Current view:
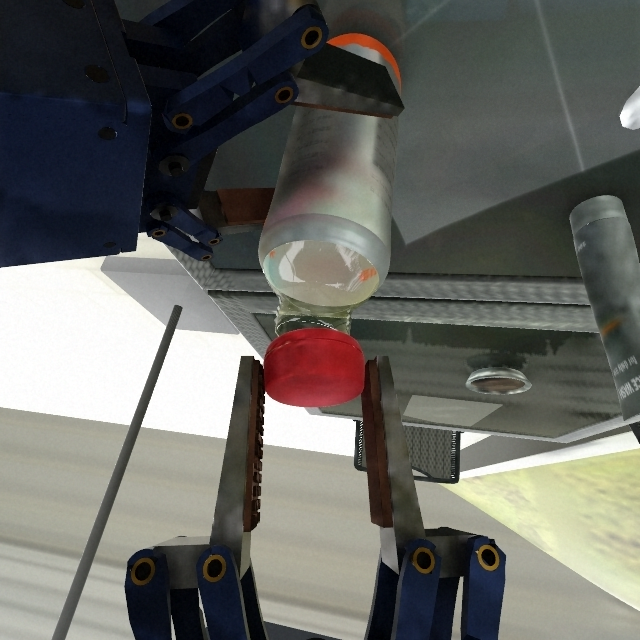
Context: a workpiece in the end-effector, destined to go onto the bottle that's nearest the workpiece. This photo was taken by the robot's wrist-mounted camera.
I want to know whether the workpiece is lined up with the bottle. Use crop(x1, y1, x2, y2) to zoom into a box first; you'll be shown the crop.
crop(230, 290, 390, 450)
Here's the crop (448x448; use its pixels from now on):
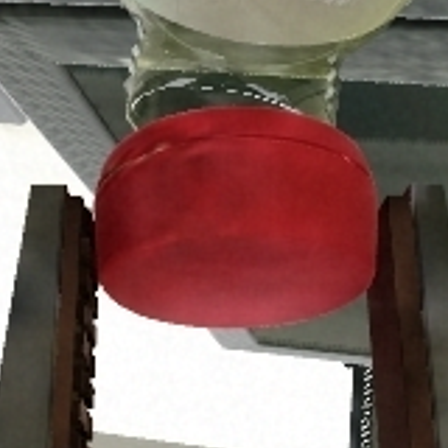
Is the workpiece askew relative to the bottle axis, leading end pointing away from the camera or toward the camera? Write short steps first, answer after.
Leading end at [234, 168]
10 mm back along its center line: [236, 233]
If it were straight, that would be at [224, 235]
The difference has a component of 2.7 px toward the camera
At about 2.11 px/mm, that's 2.7 / 2.11 = 1.3 mm
Its back end leans asin(1.3 / 10) = 7° that way, so its leading end points away from the camera
Answer: Away
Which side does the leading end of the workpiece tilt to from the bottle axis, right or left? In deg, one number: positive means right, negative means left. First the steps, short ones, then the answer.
Leading end at [234, 168]
10 mm back along its center line: [236, 233]
If it were straight, that would be at [224, 235]
The difference has a component of 11.7 px right
At about 7.23 px/mm, that's 11.7 / 7.23 = 1.6 mm
Its back end leans asin(1.6 / 10) = 9° that way, so its leading end points left
Answer: -9
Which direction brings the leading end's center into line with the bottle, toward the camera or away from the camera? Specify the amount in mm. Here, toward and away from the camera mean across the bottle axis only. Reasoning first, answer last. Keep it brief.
Leading end at [234, 168], bottle at [226, 131]
Gap along the axis ≈ 5.6 mm
Pushed straight on, it lands at [240, 133]
Its miss has a component of 0.7 px toward the camera
Scale that way ≈ 2.64 px/mm
Offset = 0.7 / 2.64 = 0.3 mm
Answer: Away, 0.3 mm
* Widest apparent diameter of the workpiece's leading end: 261 px
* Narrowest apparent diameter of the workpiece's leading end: 122 px
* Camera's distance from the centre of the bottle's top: 14.2 cm
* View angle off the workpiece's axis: 63°
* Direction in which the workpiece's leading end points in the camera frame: [-0.03, -0.84, 0.54]
